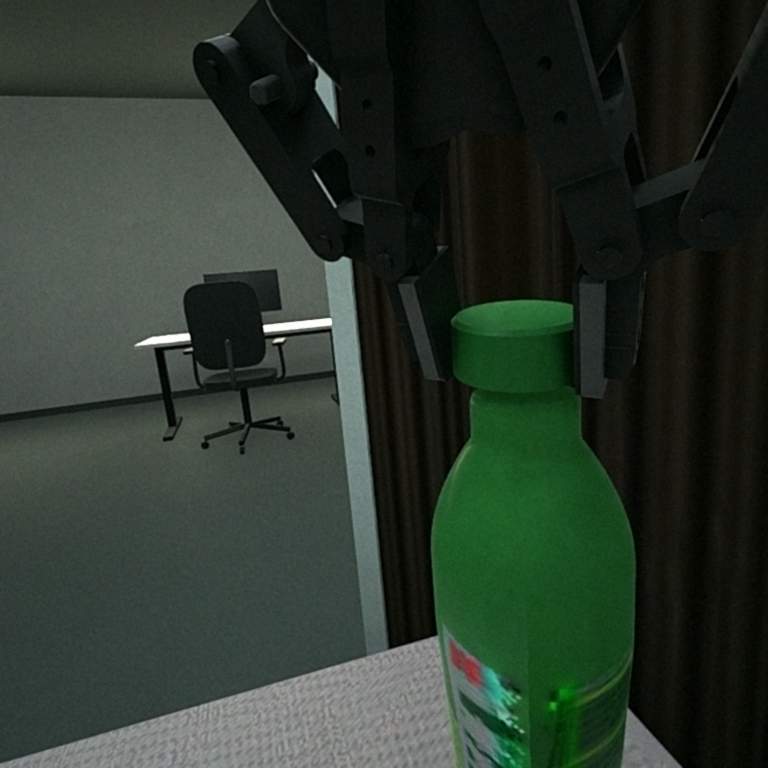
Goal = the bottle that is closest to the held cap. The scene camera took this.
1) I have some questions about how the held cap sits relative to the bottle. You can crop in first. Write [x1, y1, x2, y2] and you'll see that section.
[410, 250, 620, 460]
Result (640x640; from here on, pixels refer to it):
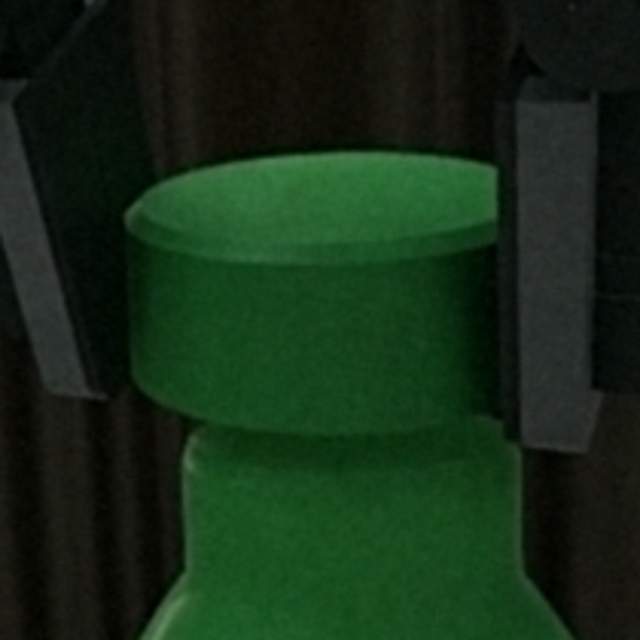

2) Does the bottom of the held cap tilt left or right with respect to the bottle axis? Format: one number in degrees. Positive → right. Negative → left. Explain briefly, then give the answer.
Bottom at (327, 360)
10 mm back along its center line: (327, 266)
If it were straight, that would be at (324, 263)
The difference has a component of 3.3 px right
At about 10.28 px/mm, that's 3.3 / 10.28 = 0.3 mm
Its back end leans asin(0.3 / 10) = 2° that way, so its bottom points left
Answer: -2

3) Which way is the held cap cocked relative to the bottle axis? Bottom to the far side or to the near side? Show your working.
If it were straight, the held cap would be seen about 79° from end-on
It's seen about 70° from end-on
Its back end leans 79 - 70 = 9° to the near side, so its bottom points to the far side
Answer: Far side

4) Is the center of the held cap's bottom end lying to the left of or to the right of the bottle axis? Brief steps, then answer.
Bottom at (327, 360), bottle at (345, 434)
Gap along the axis ≈ 8.2 mm
Pushed straight on, it lands at (329, 437)
Its miss has a component of 16.1 px left
Scale that way ≈ 9.96 px/mm
Offset = 16.1 / 9.96 = 1.6 mm
Answer: Left
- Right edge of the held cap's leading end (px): (536, 359)
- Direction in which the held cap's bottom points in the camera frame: [0.09, 0.93, 0.35]
